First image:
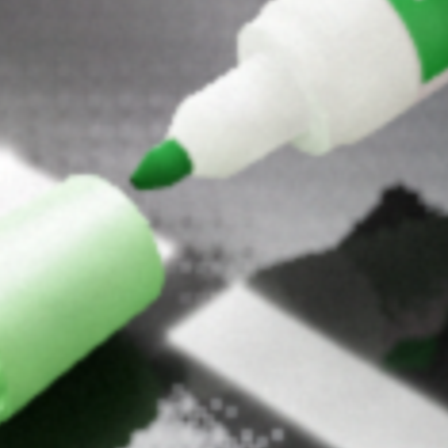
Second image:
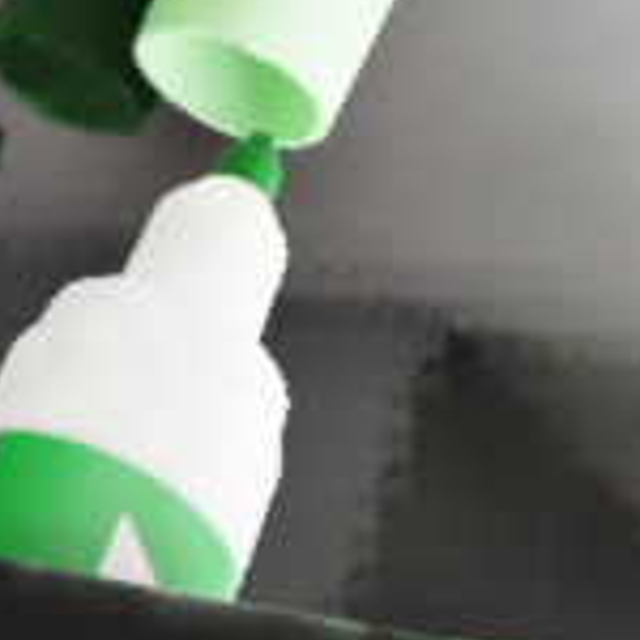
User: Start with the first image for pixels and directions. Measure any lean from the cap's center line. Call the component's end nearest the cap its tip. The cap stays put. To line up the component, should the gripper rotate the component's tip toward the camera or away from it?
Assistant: Rotate the tip 16° toward the camera.
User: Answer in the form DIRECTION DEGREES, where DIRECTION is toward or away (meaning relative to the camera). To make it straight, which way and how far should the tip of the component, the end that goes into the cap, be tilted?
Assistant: toward 16
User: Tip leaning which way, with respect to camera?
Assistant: Away from the camera.
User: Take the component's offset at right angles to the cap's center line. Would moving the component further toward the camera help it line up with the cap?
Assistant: No
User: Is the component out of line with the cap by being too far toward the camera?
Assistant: Yes
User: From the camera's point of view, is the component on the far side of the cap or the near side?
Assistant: The near side
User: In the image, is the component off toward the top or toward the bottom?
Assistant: Top
